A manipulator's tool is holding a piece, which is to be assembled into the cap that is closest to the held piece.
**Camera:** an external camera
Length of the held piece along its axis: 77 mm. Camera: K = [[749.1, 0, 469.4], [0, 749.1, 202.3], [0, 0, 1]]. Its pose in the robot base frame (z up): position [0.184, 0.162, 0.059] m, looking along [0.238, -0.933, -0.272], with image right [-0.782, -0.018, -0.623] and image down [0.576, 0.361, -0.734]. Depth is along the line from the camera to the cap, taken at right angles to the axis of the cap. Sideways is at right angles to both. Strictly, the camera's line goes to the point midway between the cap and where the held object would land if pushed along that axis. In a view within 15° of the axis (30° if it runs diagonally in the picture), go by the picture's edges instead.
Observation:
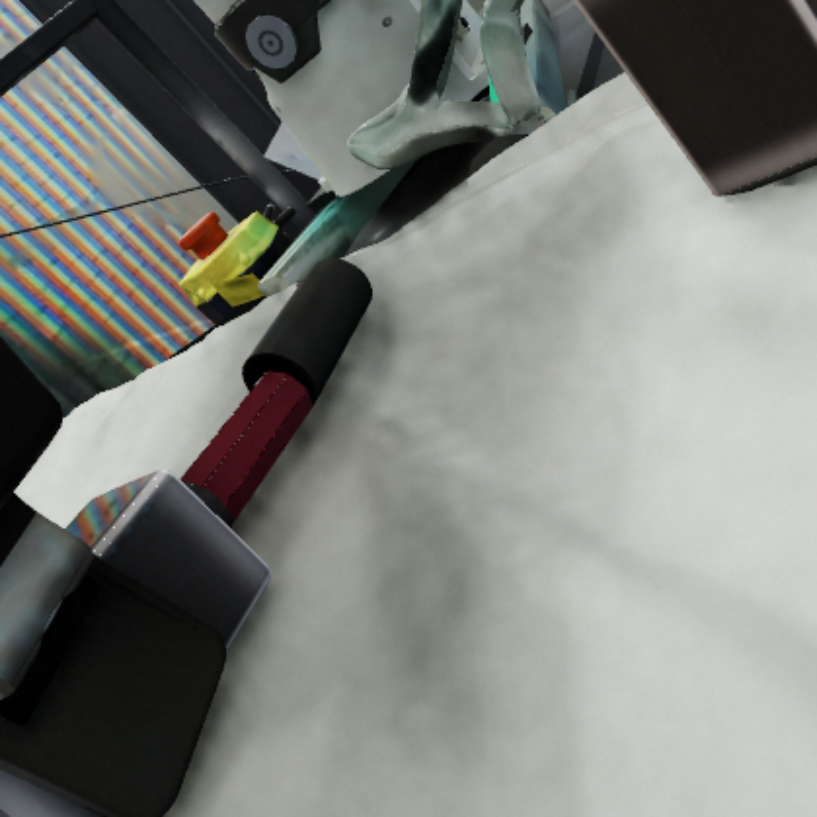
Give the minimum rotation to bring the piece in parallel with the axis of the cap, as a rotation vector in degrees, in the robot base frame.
[-3, 1, 6]

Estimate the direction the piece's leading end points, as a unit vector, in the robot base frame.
[-0.35, -0.93, -0.05]

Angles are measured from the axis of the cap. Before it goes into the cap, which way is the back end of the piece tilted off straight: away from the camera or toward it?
The back end is tilted 4° away from the camera.

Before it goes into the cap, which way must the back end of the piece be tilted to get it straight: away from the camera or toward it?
The back end must be tilted 4° toward the camera.

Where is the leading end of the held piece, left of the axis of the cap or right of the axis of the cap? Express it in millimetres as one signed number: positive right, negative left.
2.1

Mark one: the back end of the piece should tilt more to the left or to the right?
right

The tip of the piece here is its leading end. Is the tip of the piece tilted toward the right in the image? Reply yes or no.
yes

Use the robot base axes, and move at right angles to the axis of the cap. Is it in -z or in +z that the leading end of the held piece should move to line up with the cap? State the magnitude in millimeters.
+z, 1.9 mm
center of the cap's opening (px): (279, 384)
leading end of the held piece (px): (285, 394)
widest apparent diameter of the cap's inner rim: 69 px
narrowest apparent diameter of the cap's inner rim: 45 px
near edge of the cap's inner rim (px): (291, 364)
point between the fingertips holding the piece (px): (132, 730)
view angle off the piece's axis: 56°
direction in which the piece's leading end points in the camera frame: [0.33, -0.50, 0.80]
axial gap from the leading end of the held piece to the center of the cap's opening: 1.5 mm
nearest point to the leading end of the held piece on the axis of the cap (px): (275, 389)
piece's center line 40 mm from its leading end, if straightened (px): (178, 570)
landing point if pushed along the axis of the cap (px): (288, 388)
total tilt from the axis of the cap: 6°
